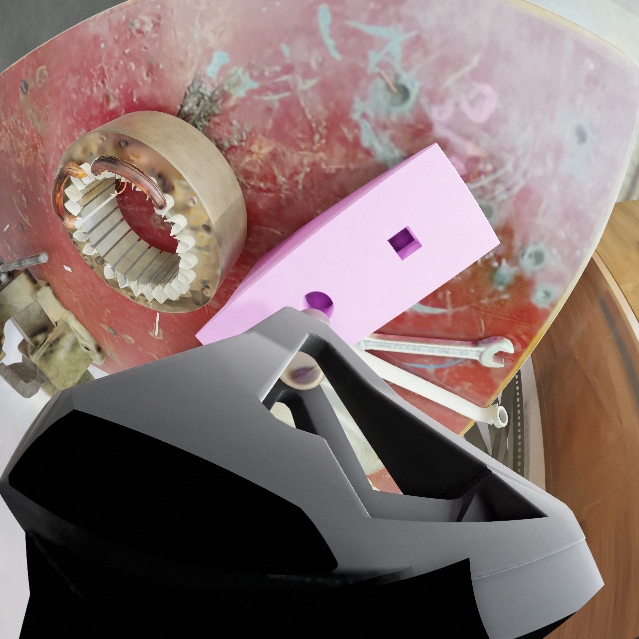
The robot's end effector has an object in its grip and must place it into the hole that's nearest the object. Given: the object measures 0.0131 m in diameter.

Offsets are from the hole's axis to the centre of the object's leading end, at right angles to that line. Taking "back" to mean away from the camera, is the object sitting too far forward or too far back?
too far forward
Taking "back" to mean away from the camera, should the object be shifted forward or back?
back
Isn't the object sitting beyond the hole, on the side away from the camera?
No
